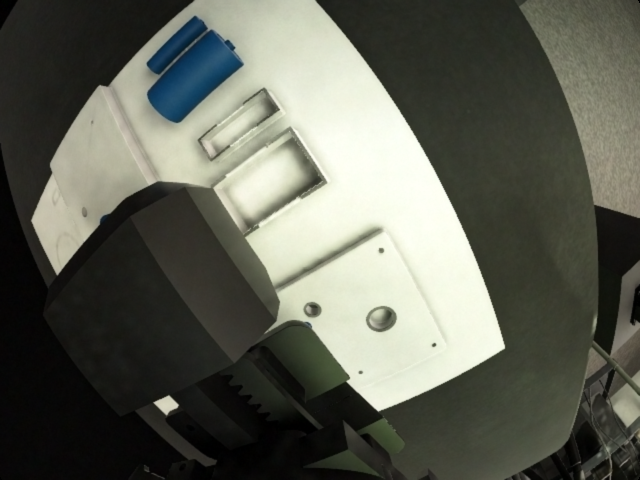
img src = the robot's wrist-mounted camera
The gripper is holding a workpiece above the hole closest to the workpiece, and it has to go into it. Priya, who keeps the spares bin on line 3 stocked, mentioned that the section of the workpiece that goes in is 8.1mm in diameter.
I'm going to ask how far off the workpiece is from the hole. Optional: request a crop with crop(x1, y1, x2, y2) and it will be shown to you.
crop(260, 270, 360, 370)
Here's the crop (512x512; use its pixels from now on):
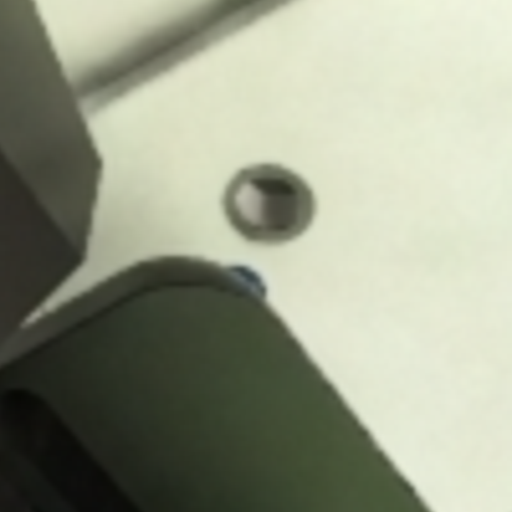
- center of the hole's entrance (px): (268, 204)
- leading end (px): (234, 290)
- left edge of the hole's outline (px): (236, 197)
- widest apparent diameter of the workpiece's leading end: 64 px
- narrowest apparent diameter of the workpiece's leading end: 51 px
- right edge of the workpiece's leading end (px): (266, 297)
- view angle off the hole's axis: 31 degrees
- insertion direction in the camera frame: [0.08, -0.28, 0.96]
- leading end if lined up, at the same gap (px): (255, 265)
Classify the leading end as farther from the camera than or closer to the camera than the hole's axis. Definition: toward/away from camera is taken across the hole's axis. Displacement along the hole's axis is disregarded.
farther
